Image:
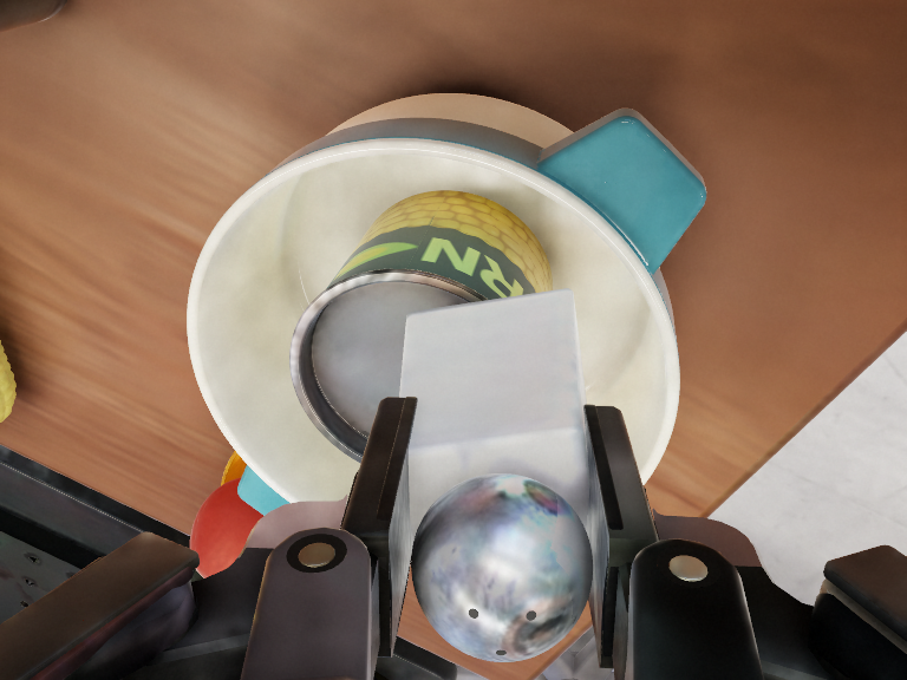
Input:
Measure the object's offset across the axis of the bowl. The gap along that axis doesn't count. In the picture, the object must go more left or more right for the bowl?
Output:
More left
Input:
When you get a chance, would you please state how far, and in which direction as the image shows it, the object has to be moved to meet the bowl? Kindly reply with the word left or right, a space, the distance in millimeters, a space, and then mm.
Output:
left 16.4 mm
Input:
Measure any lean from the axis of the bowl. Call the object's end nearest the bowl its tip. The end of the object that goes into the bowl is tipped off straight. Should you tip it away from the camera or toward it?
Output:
toward
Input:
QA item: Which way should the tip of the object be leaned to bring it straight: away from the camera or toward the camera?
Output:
The tip should be leaned 11.4° toward the camera.
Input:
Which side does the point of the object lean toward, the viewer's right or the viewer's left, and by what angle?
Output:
The viewer's left, 5.0°
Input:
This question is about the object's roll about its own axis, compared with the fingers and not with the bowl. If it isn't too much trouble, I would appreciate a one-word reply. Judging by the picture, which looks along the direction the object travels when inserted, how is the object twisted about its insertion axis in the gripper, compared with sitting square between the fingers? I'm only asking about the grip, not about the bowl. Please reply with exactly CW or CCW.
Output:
CCW
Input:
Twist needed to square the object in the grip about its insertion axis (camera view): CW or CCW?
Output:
CW
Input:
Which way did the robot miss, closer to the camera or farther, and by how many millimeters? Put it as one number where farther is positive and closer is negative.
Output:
-19.6 mm
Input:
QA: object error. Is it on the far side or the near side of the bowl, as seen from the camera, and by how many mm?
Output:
Near side, 19.6 mm
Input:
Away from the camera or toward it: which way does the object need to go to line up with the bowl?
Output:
away
